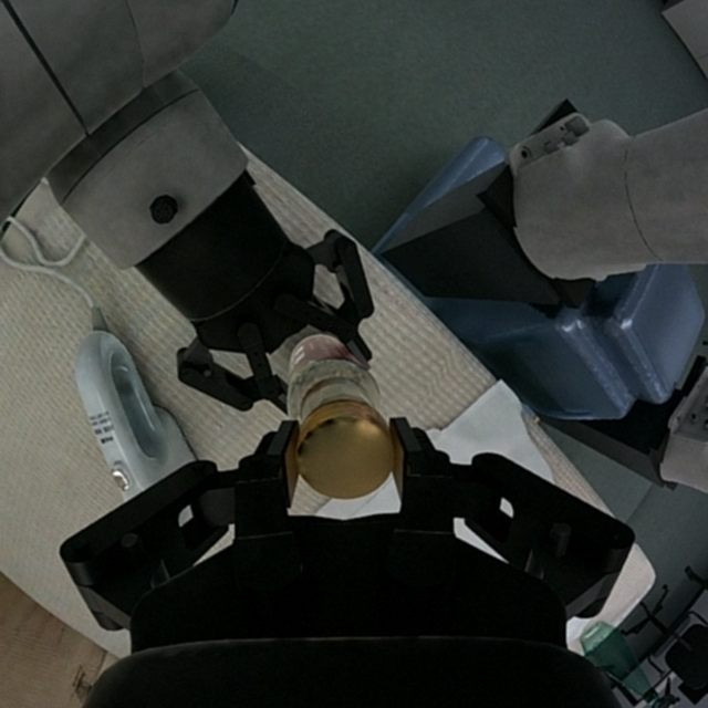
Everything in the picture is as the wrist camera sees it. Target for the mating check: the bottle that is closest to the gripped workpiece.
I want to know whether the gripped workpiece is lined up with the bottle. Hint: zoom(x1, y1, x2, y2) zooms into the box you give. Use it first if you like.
zoom(280, 350, 420, 490)
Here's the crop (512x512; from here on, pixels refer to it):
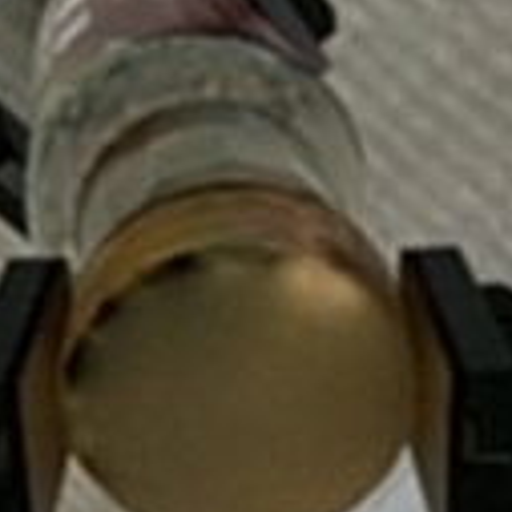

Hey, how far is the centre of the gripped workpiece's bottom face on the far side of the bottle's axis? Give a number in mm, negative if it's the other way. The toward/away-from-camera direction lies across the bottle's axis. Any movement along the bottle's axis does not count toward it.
2.1

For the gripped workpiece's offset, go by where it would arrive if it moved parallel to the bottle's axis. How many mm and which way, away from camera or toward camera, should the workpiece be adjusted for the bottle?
2.1 mm toward the camera.

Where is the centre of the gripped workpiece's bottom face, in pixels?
(237, 331)

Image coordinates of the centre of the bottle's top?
(230, 290)

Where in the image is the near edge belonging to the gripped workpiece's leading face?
(181, 187)

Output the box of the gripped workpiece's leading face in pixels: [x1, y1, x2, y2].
[71, 179, 401, 466]

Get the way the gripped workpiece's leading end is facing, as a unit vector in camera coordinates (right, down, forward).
[-0.02, -0.26, 0.96]

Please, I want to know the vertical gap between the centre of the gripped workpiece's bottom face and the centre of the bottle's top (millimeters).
8.1

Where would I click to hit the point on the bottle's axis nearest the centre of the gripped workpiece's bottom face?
(239, 314)

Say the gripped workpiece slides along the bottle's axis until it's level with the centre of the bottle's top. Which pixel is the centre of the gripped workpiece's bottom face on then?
(227, 307)

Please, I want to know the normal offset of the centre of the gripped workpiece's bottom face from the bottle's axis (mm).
2.4
